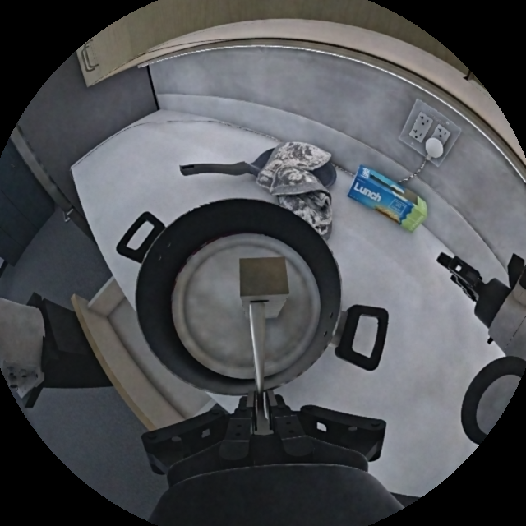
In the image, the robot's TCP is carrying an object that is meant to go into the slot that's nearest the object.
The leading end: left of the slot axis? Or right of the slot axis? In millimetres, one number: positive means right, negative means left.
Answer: -2.3
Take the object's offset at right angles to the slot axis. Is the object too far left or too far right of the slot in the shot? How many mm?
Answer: Left, 2.3 mm
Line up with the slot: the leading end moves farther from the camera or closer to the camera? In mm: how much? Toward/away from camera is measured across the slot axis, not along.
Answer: Hard to tell from this view: probably between 6.0 mm closer and 9.0 mm farther. I'd look again from closer, or from another side.
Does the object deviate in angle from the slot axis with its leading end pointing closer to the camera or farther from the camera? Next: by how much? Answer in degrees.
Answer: closer, 8°
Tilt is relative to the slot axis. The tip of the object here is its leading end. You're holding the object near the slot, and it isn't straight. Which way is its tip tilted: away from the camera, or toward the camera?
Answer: toward
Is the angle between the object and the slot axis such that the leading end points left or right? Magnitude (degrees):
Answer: right, 1°
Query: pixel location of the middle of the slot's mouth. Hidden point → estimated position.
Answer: [259, 301]
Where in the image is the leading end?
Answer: [256, 301]
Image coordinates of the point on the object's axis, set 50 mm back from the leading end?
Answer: [259, 357]
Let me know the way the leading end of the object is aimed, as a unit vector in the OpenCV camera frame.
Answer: [-0.04, -0.94, 0.33]
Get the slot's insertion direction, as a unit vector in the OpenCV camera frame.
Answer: [-0.06, -0.89, 0.45]
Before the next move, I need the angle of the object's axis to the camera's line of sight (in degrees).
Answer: 82°
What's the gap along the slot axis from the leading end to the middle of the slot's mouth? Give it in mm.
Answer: 2.0 mm
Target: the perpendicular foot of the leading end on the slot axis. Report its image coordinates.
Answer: [259, 303]
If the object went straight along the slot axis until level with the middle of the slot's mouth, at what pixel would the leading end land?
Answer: [256, 299]
